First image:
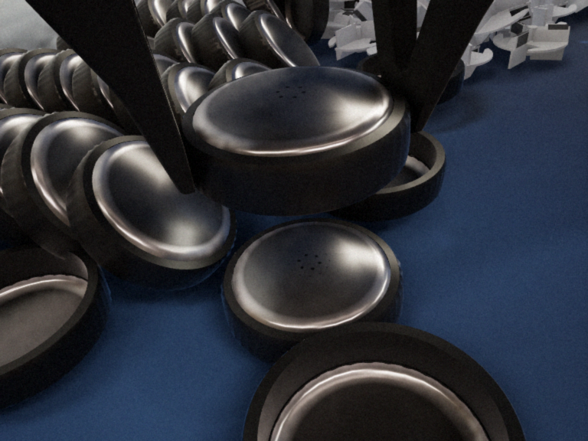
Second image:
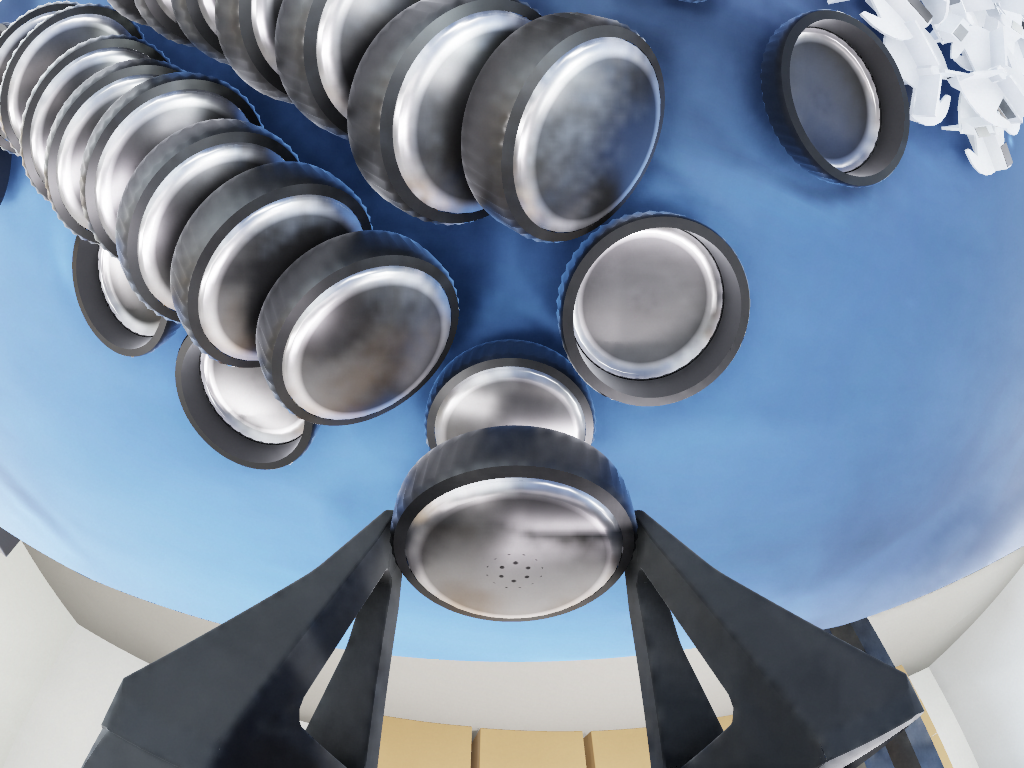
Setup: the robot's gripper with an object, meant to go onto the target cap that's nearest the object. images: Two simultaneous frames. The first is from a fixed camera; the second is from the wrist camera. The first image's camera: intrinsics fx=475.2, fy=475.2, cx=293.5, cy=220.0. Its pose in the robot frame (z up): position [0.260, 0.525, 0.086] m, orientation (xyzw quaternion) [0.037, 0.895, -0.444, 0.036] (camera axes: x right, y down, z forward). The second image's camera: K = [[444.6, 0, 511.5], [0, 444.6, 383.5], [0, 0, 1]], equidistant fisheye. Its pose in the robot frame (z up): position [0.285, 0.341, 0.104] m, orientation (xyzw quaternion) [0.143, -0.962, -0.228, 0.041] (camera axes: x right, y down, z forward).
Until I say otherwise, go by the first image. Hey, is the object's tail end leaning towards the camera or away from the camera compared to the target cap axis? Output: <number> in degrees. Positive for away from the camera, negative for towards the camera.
-1
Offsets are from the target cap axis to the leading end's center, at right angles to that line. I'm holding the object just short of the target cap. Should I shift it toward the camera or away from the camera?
I should shift it toward the camera.
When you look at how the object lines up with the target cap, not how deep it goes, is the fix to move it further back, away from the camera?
No
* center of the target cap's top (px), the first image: (309, 261)
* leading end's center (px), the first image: (296, 151)
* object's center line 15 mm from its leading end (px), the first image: (291, 97)
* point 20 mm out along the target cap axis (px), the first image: (303, 209)
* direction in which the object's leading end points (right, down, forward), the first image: [0.09, 0.78, 0.61]
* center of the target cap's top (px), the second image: (510, 441)
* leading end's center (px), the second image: (513, 520)
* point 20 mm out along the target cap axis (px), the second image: (511, 481)
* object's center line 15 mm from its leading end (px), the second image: (514, 567)
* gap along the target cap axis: 37.5 mm
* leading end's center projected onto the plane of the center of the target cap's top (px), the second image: (511, 436)
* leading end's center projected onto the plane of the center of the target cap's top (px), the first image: (307, 257)
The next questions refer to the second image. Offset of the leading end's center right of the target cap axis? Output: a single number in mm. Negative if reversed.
0.3
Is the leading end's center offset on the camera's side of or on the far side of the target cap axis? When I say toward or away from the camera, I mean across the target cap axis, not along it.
camera's side
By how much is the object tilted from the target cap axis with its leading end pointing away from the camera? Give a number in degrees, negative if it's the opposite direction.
-1
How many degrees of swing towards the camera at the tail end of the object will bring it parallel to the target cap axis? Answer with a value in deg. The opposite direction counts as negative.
1
